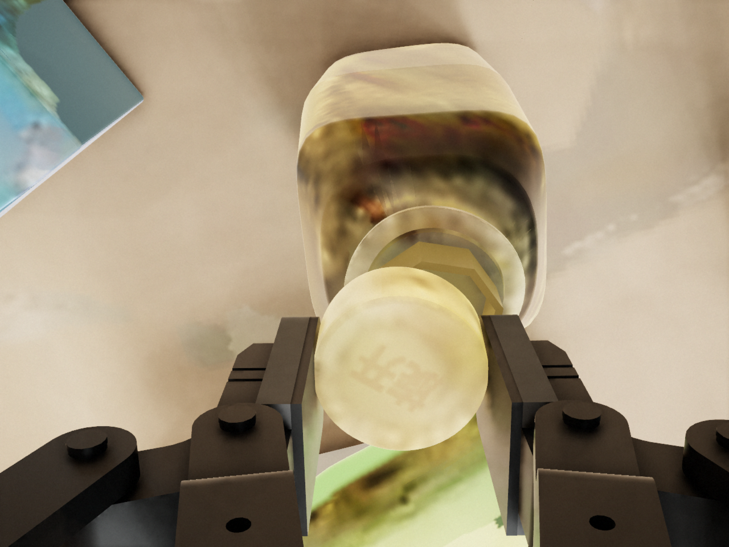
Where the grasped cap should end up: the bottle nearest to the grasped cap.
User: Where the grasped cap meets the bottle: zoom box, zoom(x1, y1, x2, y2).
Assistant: zoom(200, 150, 590, 540)
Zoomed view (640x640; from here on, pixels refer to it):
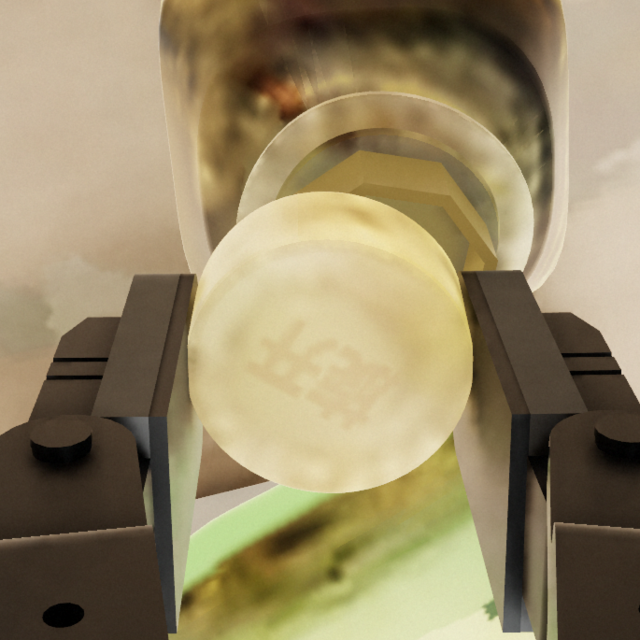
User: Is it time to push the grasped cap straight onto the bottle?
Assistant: No. Tilt the grasped cap's rear end 4° away from the camera, pivoting on its leading end. Shift the grasped cap 7 mm right and 2 mm toward the camera. Then guide it straight on.
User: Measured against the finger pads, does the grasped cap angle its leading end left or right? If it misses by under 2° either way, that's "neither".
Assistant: neither
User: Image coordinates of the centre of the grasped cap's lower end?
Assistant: (327, 314)
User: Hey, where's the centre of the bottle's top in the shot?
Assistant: (387, 284)
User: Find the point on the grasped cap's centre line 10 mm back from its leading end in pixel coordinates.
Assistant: (332, 351)
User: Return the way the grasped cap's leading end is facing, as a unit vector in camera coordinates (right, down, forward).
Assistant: [-0.01, -0.31, 0.95]
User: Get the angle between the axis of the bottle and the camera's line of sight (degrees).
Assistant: 26
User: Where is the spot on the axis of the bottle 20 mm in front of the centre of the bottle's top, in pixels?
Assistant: (401, 371)
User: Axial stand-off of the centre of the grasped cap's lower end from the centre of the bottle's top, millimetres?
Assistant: 2 mm
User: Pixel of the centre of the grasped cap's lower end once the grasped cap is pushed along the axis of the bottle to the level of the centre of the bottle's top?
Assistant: (327, 305)
